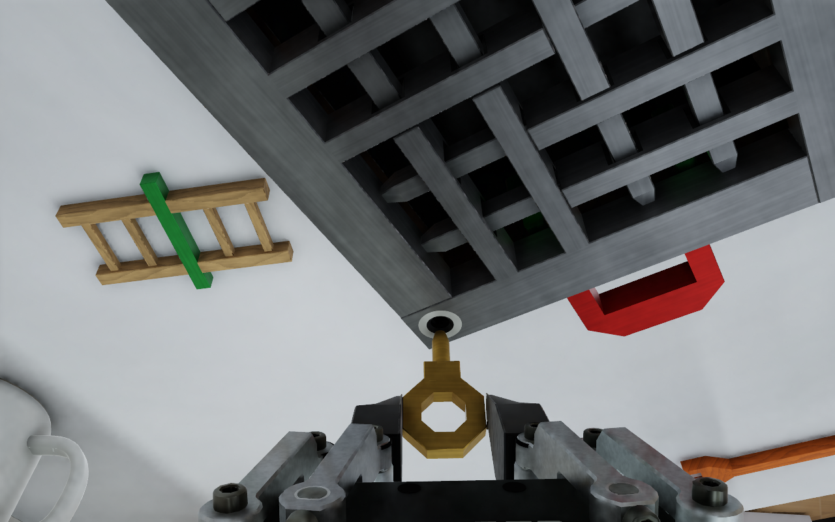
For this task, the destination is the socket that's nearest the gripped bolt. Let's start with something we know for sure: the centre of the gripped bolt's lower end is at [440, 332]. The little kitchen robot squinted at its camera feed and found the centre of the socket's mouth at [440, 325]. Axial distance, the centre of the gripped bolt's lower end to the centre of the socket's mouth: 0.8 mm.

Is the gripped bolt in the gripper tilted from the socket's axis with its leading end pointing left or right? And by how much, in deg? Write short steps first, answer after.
Leading end at [440, 332]
30 mm back along its center line: [443, 409]
If it were straight, that would be at [443, 406]
The difference has a component of 0.9 px left
At about 3.15 px/mm, that's 0.9 / 3.15 = 0.3 mm
Its back end leans asin(0.3 / 30) = 1° that way, so its leading end points right
Final answer: 1° right
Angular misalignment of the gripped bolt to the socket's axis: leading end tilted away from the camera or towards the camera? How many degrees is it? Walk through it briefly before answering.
If it were straight, the gripped bolt would be seen about 50° from end-on
It's seen about 54° from end-on
Its back end leans 54 - 50 = 4° away from the camera, so its leading end points towards the camera
Final answer: 4° towards
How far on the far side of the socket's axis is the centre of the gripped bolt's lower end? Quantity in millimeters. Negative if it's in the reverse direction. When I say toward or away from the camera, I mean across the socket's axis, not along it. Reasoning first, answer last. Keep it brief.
Leading end at [440, 332], socket at [440, 325]
Gap along the axis ≈ 0.8 mm
Pushed straight in, it lands at [440, 331]
Its miss has a component of 6.1 px away from the camera
Scale that way ≈ 1.87 px/mm
Offset = 6.1 / 1.87 = 3.3 mm
Final answer: 3.3
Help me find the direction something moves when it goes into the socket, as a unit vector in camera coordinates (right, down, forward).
[-0.02, -0.70, 0.71]
